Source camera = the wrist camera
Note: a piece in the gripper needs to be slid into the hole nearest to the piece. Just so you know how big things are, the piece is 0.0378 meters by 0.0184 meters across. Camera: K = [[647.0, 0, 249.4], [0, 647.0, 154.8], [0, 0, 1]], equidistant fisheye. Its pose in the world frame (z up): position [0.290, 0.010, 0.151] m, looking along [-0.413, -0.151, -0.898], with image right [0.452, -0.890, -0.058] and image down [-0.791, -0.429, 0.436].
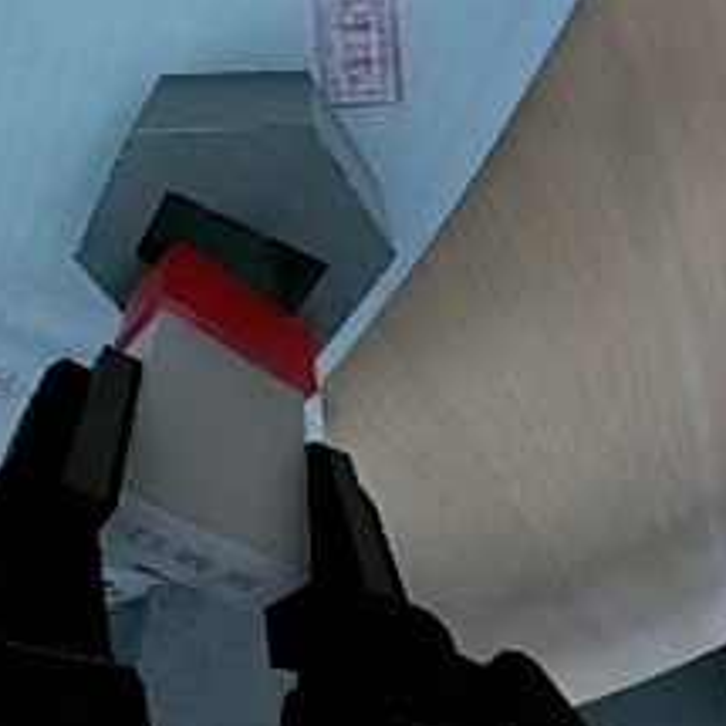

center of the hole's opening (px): [230, 261]
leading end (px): [222, 313]
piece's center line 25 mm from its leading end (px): [214, 388]
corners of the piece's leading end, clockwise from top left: [177, 238], [314, 330], [263, 378], [130, 294]
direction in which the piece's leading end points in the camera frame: [0.03, -0.36, 0.93]
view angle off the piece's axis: 35°
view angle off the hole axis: 36°
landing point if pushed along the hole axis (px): [224, 304]
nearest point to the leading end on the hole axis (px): [229, 269]
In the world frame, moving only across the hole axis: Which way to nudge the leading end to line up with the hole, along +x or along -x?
+x
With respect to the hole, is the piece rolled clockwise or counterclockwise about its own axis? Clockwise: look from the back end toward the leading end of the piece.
clockwise
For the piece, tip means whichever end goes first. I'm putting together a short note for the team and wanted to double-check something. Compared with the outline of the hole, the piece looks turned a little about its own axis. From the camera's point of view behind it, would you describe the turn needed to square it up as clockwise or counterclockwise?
Counterclockwise
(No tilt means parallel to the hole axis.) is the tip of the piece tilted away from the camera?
yes
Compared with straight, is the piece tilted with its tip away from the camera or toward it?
It's tilted with its tip away from the camera.
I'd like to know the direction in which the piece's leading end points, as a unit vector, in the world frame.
[-0.09, -0.01, -1.00]
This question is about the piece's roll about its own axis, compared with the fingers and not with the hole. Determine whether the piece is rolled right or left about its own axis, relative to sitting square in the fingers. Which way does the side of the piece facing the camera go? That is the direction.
right
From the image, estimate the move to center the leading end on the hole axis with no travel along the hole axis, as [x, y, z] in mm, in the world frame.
[11.7, 4.0, 0.0]
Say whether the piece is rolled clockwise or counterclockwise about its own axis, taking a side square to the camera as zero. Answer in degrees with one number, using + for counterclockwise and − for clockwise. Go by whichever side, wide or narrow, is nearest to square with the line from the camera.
-32
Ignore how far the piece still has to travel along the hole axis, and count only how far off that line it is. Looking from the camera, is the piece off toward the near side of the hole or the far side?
Far side
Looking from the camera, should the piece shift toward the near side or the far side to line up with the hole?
Near side
